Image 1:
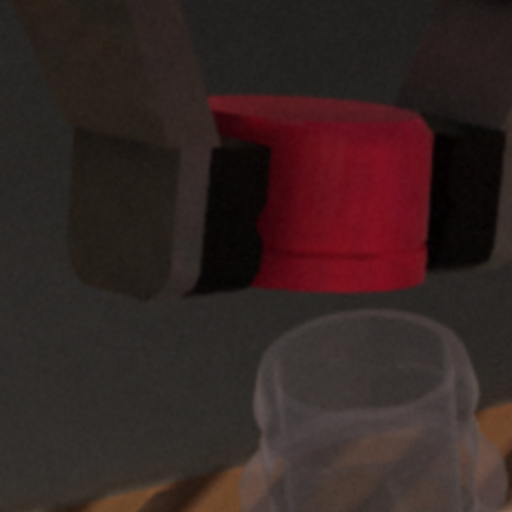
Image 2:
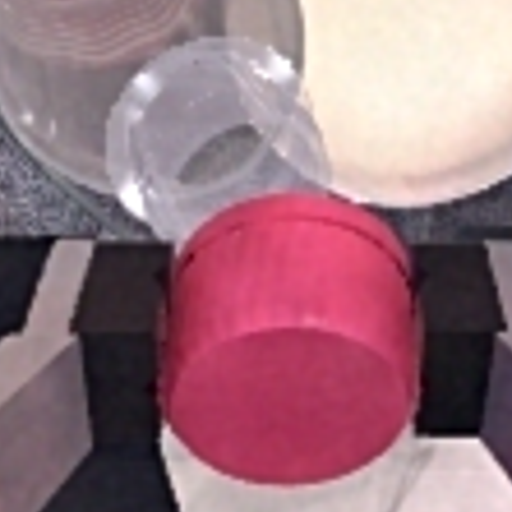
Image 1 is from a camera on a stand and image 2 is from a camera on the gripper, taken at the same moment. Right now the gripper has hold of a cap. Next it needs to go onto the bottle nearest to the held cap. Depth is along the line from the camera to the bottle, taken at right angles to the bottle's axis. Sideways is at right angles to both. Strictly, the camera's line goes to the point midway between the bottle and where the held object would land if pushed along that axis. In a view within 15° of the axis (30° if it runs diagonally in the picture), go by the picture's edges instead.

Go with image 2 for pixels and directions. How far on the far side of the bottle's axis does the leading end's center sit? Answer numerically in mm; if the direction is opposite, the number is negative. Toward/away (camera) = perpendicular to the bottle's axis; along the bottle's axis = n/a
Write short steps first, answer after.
Image 2: leading end at (292, 284), bottle at (247, 193)
Image 1: leading end at (295, 269), bottle at (362, 363)
Let g be the gap along the axis, d the offset away from image 2's camera, and s the offset to the right in image 2
s ≈ -1.3 mm
In image 2 it looks 13.2 mm out along the axis: 0.57 g + 0.82 d + 0.01 s = 13.2
In image 1 it looks 11.8 mm out along the axis: 0.85 g + 0.2 d - 0.49 s = 11.8
Solving: g = 11.2 mm, d = 8.4 mm
So: +8.4

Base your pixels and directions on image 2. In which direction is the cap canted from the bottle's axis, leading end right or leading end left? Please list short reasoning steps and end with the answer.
Leading end at (292, 284)
10 mm back along its center line: (291, 345)
If it were straight, that would be at (320, 331)
The difference has a component of 32.9 px left
At about 8.4 px/mm, that's 32.9 / 8.4 = 3.9 mm
Its rear end leans asin(3.9 / 10) = 23° that way, so its leading end points right
So: right
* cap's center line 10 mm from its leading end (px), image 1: (300, 186)
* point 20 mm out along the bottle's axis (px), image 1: (350, 218)
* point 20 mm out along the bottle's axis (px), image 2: (298, 274)
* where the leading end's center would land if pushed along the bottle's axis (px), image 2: (264, 238)
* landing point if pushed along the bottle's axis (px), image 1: (302, 349)
